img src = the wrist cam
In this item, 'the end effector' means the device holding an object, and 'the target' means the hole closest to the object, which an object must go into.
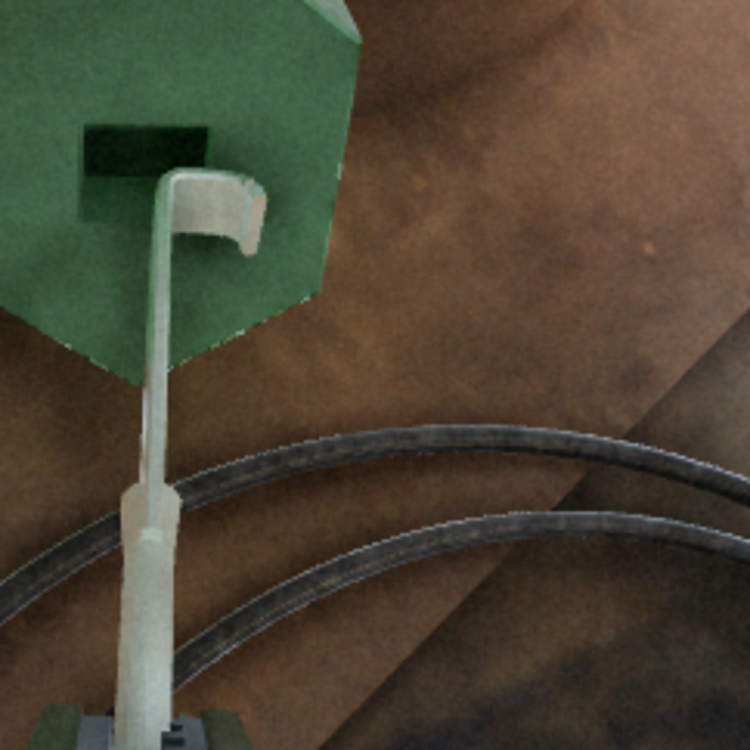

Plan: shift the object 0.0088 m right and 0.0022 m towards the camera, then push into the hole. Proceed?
Not yet. That move goes the wrong way. Tilt the object's back end 8.6° towards the camera, pivoting on its leading end. Turn it 3.3° counterclockwise, as seen from its back end. Move the object 0.0088 m left and 0.0022 m towards the camera. Then push it straight in.
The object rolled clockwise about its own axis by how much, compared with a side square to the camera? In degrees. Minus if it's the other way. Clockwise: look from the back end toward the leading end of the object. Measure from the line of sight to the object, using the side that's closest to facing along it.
8.8
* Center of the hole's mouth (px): [144, 175]
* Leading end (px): [207, 198]
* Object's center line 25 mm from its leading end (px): [207, 302]
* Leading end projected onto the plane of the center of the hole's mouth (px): [206, 186]
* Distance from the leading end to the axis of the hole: 0.0091 m
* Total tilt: 8.7°
